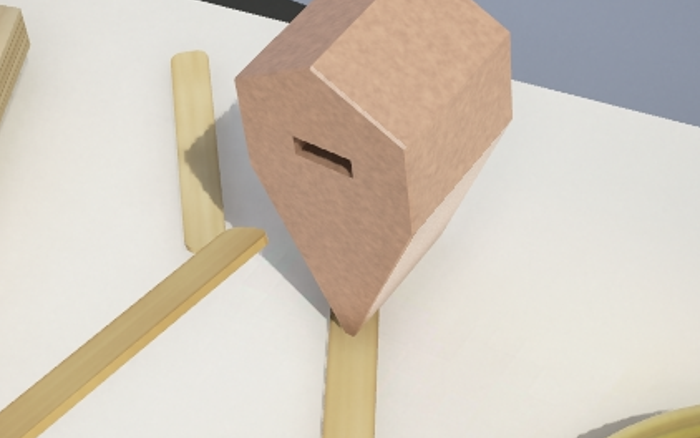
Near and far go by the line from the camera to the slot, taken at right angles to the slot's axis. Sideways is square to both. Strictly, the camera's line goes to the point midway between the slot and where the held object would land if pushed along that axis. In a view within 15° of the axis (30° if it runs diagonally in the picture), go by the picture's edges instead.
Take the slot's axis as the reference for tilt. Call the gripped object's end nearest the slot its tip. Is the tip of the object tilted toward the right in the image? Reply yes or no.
yes
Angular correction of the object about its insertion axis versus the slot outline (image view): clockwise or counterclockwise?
clockwise
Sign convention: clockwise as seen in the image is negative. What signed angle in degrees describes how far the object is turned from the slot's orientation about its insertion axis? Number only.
20.4
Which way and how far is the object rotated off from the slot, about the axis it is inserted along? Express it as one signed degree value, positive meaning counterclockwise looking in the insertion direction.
+20.4°
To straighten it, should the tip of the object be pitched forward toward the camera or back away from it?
The tip should be pitched forward toward the camera.
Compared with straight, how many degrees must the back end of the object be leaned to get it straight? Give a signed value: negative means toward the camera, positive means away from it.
+8.3°
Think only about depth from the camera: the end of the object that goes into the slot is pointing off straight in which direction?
Away from the camera
